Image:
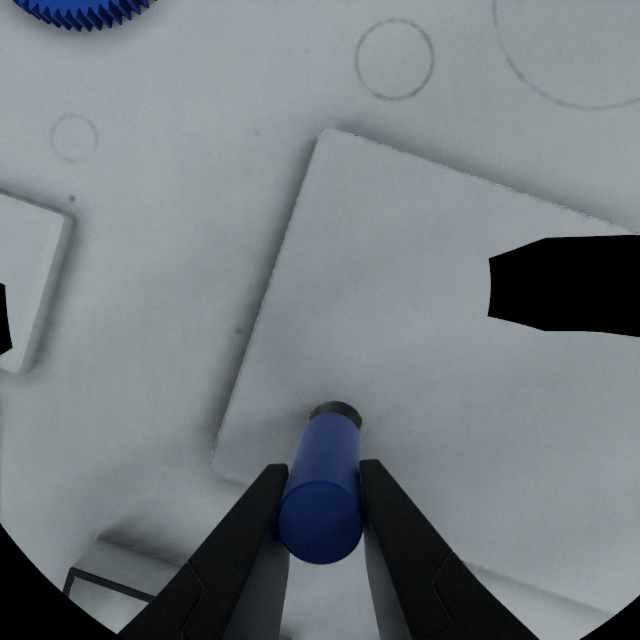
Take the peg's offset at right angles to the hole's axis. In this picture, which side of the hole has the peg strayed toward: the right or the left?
It has strayed toward the left.

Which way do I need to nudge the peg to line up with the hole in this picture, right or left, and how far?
Right, 0.9 mm
